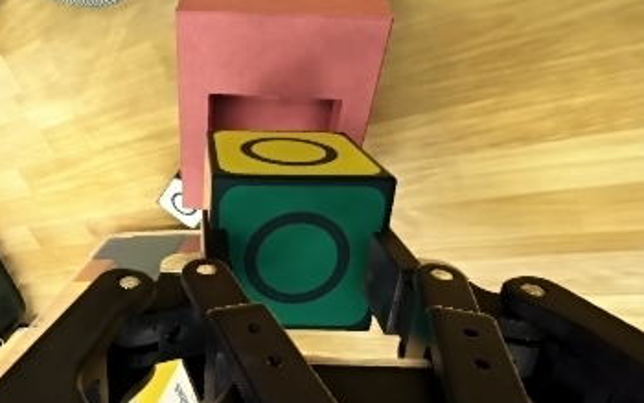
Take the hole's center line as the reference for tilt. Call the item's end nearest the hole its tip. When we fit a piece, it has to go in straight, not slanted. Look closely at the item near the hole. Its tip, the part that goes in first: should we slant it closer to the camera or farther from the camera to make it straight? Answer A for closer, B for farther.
A
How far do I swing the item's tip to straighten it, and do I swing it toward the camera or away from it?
18°, toward the camera
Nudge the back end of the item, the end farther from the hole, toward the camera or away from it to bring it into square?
Away from it
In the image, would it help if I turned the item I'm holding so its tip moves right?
Yes
